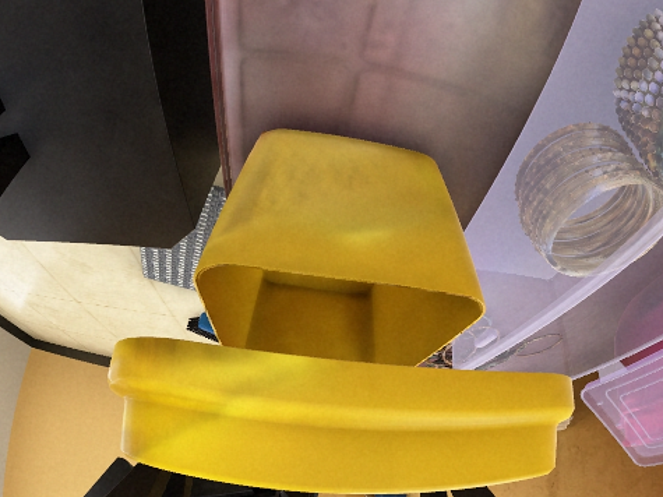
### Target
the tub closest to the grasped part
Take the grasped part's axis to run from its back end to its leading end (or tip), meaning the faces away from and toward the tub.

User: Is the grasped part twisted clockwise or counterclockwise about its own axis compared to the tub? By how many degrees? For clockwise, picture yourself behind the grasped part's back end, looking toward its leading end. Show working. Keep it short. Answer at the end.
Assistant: Across its leading end, its midline runs from (185, 407) to (445, 430)
Matched to the tub, that would run from (186, 407) to (446, 430)
So it's rolled about 1° clockwise
Final answer: Clockwise, 1°

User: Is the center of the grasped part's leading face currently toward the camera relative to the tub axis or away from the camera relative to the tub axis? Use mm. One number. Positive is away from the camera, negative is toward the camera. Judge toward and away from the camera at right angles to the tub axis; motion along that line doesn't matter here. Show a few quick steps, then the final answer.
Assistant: Leading end at (321, 426), tub at (320, 358)
Gap along the axis ≈ 29.8 mm
Pushed straight on, it lands at (327, 341)
Its miss has a component of 16.7 px toward the camera
Scale that way ≈ 0.87 px/mm
Offset = 16.7 / 0.87 = 19.2 mm
Final answer: -19.2

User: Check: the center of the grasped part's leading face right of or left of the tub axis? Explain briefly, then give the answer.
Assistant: Leading end at (321, 426), tub at (320, 358)
Gap along the axis ≈ 29.8 mm
Pushed straight on, it lands at (327, 341)
Its miss has a component of 5.9 px right
Scale that way ≈ 2.62 px/mm
Offset = 5.9 / 2.62 = 2.3 mm
Final answer: Right

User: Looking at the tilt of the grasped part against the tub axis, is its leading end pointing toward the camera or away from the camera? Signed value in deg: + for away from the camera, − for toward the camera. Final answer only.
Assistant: +2
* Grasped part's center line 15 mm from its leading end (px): (318, 471)
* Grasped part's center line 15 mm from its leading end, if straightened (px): (318, 471)
